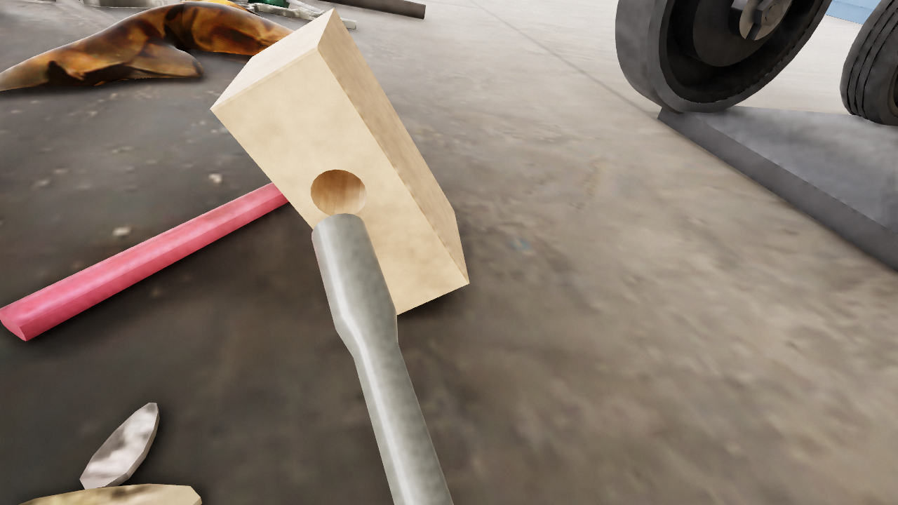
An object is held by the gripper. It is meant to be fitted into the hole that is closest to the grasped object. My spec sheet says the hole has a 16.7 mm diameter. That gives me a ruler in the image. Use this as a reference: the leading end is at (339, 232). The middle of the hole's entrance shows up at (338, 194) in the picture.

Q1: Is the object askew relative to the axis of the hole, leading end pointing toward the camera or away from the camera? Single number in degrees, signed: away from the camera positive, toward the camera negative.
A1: -11

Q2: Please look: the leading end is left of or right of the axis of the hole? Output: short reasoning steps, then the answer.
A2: Leading end at (339, 232), hole at (338, 194)
Gap along the axis ≈ 23.2 mm
Pushed straight in, it lands at (345, 188)
Its miss has a component of 5.3 px right
Scale that way ≈ 3.38 px/mm
Offset = 5.3 / 3.38 = 1.6 mm
Answer: Right

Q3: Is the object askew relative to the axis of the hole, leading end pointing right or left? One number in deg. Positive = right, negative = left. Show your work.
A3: Leading end at (339, 232)
50 mm back along its center line: (394, 409)
If it were straight, that would be at (317, 391)
The difference has a component of 83.0 px right
At about 5.23 px/mm, that's 83.0 / 5.23 = 15.9 mm
Its tail end leans asin(15.9 / 50) = 19° that way, so its leading end points left
Answer: -19

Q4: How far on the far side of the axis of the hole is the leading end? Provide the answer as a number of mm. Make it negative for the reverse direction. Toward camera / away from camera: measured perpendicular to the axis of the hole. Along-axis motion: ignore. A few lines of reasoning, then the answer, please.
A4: Leading end at (339, 232), hole at (338, 194)
Gap along the axis ≈ 23.2 mm
Pushed straight in, it lands at (345, 188)
Its miss has a component of 6.3 px toward the camera
Scale that way ≈ 2.84 px/mm
Offset = 6.3 / 2.84 = 2.2 mm
Answer: -2.2

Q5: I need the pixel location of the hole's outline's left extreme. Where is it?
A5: (310, 189)

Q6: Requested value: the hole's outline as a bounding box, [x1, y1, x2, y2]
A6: [310, 169, 366, 217]

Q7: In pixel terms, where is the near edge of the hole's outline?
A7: (342, 169)

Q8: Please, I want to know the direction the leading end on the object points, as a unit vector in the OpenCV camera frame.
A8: [-0.36, -0.75, 0.56]

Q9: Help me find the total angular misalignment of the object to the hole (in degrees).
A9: 21°

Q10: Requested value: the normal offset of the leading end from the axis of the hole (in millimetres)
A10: 2.7 mm
